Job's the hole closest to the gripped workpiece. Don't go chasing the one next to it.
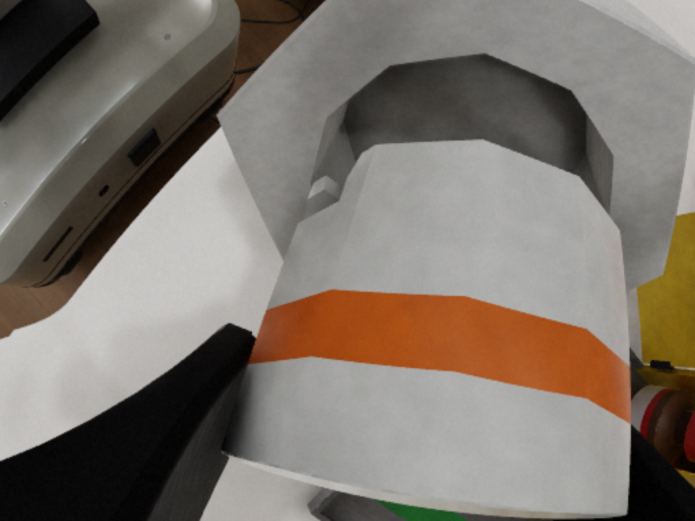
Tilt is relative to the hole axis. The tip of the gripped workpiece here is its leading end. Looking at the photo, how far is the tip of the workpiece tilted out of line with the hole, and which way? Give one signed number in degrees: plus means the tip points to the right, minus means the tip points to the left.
3°

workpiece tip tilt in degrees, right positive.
3

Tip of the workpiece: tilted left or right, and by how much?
Right by 3°

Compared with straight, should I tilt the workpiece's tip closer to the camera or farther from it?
Farther from the camera.

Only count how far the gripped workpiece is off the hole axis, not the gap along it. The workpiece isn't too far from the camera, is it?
Yes, it is.

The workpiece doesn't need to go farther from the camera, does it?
No, it doesn't.
